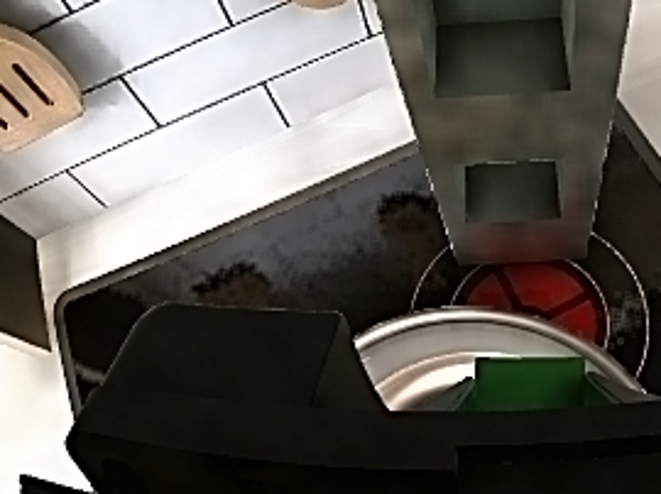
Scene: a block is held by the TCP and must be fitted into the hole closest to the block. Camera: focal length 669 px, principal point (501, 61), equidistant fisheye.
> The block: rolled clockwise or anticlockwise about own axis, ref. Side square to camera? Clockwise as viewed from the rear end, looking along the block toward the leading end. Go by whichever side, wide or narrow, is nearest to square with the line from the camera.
clockwise

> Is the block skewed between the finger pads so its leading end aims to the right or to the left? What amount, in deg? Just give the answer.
0°

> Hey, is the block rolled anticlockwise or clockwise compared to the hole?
clockwise

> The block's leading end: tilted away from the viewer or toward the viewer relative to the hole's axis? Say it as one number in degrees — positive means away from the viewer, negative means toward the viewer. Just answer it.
10

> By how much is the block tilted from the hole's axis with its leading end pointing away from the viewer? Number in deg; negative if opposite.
10

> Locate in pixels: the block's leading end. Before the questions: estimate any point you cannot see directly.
(522, 382)

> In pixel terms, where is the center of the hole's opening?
(511, 194)

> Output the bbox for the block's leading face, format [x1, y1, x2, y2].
[469, 356, 584, 402]

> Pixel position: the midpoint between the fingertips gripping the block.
(525, 387)

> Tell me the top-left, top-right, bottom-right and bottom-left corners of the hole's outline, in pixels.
(451, 164), (565, 157), (560, 218), (466, 224)

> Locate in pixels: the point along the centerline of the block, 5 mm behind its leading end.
(522, 399)

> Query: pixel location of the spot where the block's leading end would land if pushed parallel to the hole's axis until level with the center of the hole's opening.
(512, 194)

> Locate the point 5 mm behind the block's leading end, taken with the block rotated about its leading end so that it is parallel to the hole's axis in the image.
(523, 400)
